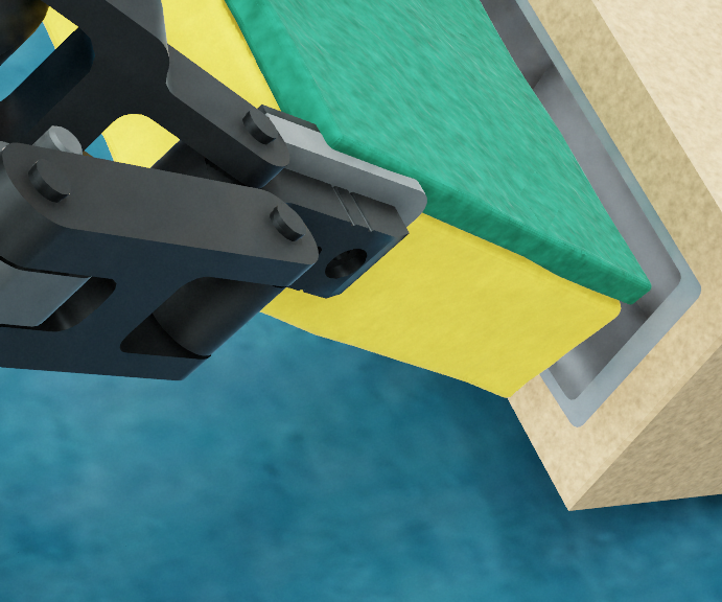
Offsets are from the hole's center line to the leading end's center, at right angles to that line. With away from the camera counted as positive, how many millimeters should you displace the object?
-1 mm

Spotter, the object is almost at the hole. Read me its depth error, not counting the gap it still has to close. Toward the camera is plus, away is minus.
-1 mm

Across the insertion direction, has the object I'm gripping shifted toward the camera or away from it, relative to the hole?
It has shifted away from the camera.

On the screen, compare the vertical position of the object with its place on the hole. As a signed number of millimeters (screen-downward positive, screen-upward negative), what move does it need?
-1 mm

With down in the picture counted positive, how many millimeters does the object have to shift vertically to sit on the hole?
-1 mm

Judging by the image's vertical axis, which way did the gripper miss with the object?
Down

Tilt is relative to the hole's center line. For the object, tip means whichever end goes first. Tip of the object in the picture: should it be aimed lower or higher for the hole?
higher

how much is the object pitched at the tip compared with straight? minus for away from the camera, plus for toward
-17.9°

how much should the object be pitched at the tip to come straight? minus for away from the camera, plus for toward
+17.9°
